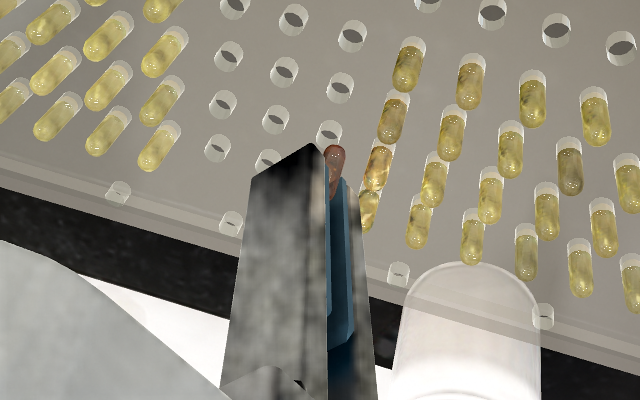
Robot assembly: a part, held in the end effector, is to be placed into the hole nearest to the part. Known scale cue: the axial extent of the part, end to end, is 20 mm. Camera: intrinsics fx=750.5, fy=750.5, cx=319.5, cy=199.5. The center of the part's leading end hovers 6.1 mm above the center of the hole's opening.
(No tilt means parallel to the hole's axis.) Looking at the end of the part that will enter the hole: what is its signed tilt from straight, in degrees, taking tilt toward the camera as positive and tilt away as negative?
9°
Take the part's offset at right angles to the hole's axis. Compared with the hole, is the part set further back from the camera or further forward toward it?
Further forward
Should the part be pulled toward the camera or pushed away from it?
pushed
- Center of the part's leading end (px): x=336, y=147
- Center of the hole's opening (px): x=327, y=140
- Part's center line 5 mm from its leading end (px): x=332, y=160
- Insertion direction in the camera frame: [0.22, -0.60, 0.77]
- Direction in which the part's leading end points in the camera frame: [0.22, -0.72, 0.66]
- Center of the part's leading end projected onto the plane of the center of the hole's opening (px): x=341, y=135
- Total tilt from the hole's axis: 9°
